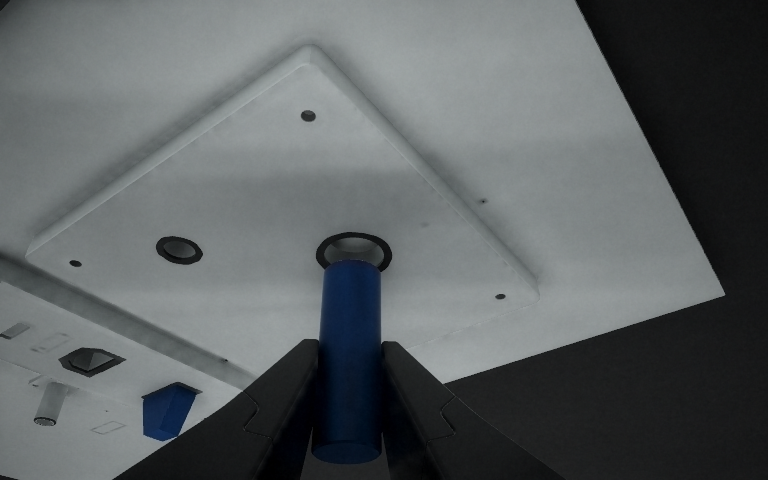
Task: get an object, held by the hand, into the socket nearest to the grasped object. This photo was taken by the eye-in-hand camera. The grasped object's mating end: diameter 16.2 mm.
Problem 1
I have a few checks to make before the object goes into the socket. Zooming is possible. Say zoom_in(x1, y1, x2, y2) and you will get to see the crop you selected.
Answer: zoom_in(230, 170, 540, 480)
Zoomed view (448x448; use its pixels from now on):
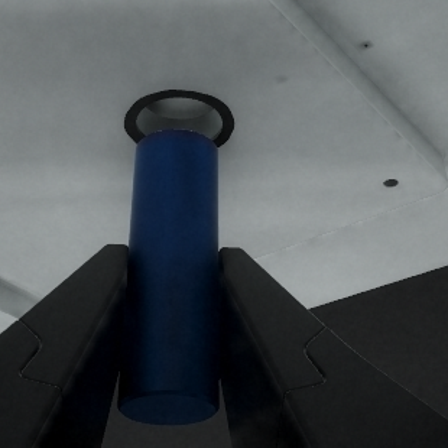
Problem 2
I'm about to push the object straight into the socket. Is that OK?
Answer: Yes. It's lined up and straight, so guide it straight in.
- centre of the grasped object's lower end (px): (176, 151)
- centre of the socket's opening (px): (179, 124)
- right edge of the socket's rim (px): (222, 125)
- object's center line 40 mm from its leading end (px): (170, 351)
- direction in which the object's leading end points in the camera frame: [-0.01, -0.79, 0.61]
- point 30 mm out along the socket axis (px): (175, 260)
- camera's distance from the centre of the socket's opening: 17.0 cm
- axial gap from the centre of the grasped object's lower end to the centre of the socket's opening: 6.4 mm
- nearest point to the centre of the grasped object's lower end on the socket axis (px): (178, 150)
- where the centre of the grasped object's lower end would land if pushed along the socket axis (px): (177, 124)
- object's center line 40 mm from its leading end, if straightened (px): (170, 349)
